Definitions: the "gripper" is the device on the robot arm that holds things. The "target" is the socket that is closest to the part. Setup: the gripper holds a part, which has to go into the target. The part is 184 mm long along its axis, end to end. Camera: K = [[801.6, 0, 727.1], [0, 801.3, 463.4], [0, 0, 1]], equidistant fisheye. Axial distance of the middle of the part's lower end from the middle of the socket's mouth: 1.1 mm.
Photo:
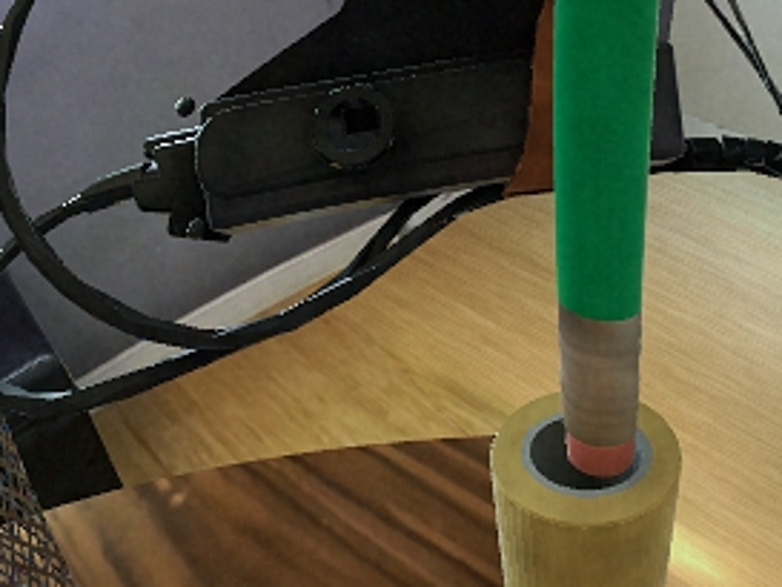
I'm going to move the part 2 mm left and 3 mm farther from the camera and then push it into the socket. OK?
Yes. It's already straight, so go ahead.

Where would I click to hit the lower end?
(600, 459)

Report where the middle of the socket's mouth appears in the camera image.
(586, 450)

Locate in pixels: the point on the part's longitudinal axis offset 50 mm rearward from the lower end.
(609, 90)

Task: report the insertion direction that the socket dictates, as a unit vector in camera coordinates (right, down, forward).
[-0.14, 0.70, 0.70]

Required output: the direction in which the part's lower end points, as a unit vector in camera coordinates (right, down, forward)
[-0.11, 0.70, 0.70]

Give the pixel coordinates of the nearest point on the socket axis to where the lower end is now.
(586, 444)

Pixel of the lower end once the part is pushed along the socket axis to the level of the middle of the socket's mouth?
(600, 465)

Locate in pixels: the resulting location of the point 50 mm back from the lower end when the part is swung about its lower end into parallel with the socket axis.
(622, 91)
